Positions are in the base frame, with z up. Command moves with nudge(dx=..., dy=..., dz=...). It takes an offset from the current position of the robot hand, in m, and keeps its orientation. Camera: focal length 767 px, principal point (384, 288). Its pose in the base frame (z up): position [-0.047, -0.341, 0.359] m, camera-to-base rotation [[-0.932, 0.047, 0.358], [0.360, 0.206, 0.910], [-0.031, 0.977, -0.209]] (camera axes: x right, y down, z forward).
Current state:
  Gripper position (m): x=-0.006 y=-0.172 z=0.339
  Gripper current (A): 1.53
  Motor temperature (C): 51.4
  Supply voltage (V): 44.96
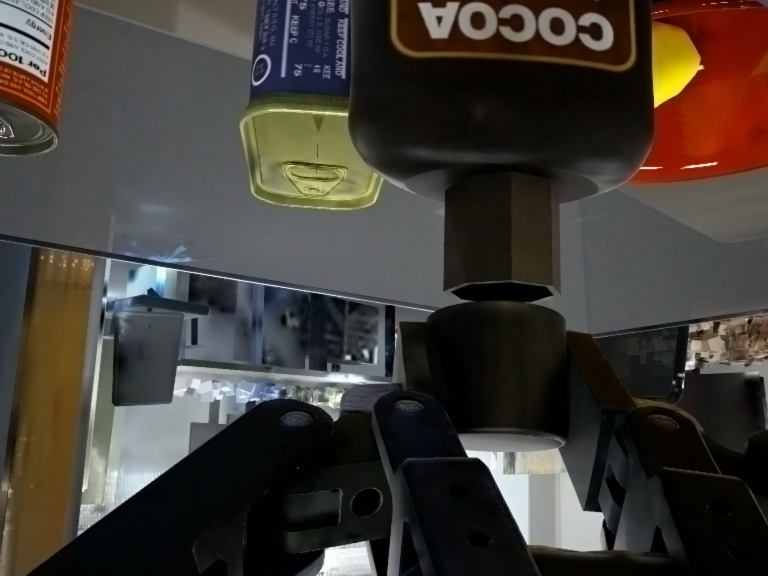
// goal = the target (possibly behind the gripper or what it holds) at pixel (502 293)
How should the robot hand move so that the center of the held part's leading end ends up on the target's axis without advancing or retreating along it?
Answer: nudge(dx=-0.002, dy=-0.002, dz=0.000)
